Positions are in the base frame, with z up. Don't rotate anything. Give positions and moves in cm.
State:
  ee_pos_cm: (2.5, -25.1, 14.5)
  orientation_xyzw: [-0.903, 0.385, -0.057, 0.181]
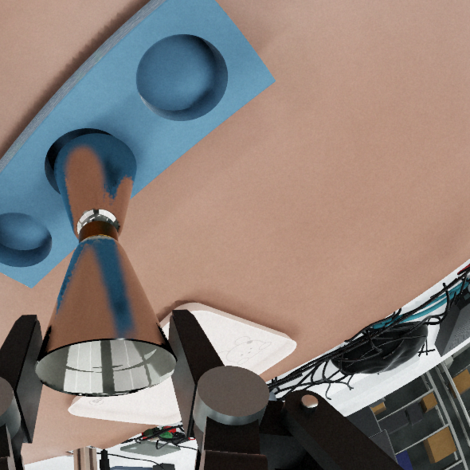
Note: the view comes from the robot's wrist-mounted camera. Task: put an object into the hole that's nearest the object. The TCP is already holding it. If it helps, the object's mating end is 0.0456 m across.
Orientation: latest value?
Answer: [-0.903, 0.385, -0.057, 0.181]
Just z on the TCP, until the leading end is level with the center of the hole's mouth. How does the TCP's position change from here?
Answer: (0.0, 0.0, -0.4)
